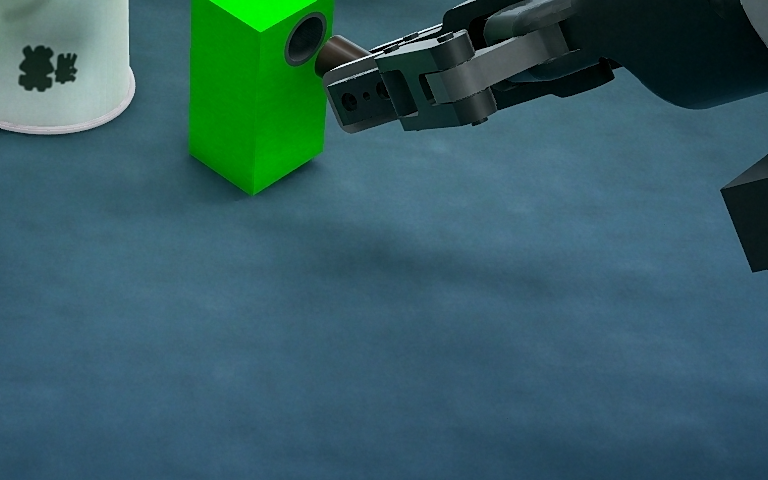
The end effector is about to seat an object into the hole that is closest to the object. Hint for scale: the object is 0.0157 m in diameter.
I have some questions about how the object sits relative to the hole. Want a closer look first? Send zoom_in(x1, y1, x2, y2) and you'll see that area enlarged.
zoom_in(260, 0, 380, 120)
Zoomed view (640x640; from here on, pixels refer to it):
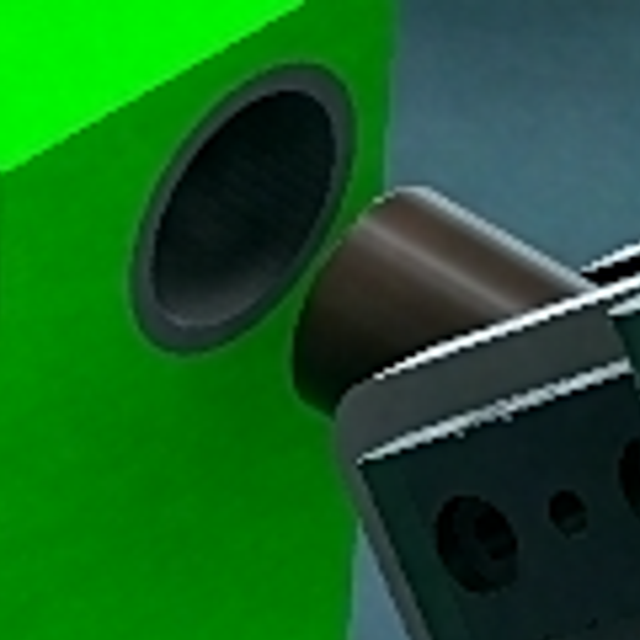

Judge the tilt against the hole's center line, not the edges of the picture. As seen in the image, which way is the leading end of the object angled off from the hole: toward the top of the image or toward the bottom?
bottom

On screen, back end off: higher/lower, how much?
Higher, 2°

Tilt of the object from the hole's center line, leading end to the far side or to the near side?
near side

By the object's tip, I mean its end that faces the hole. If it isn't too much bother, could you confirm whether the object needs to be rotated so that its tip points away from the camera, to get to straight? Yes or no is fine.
Yes
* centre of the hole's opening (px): (243, 209)
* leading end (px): (367, 297)
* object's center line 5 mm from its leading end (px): (428, 332)
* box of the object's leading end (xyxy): [287, 183, 445, 409]
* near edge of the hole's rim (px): (183, 171)
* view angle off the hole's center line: 58 degrees
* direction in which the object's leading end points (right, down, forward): [-0.79, -0.47, 0.40]
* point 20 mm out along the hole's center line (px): (474, 353)
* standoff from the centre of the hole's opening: 10.8 mm
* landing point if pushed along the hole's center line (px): (243, 220)
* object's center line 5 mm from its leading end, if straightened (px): (425, 333)
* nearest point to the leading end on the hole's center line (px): (367, 286)
